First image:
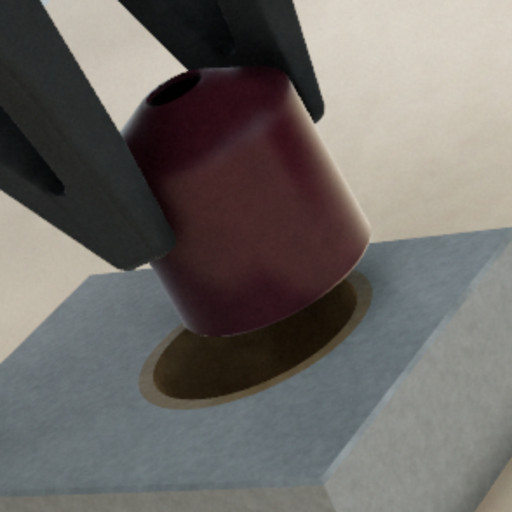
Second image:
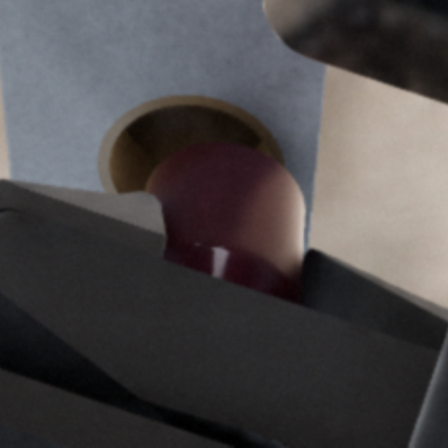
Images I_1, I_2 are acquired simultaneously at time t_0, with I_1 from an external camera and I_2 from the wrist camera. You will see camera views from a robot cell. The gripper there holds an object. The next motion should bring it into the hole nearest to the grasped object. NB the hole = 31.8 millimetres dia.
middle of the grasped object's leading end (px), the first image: (276, 273)
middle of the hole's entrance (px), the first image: (254, 335)
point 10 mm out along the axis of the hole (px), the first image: (226, 277)
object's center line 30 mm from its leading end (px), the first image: (179, 99)
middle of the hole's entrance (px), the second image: (190, 170)
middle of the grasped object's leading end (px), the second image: (223, 205)
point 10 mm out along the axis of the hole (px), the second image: (187, 206)
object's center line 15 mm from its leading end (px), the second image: (216, 262)
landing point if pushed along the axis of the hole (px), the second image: (224, 183)
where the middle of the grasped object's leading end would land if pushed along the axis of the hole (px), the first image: (292, 308)
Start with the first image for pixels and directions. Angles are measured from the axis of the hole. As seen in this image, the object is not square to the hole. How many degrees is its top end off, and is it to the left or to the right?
4 degrees, to the left
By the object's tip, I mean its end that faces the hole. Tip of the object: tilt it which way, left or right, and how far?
4° to the left
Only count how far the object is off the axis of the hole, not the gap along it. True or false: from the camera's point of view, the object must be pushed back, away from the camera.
False
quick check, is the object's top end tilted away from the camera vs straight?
no
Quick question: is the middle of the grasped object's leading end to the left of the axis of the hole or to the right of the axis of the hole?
right
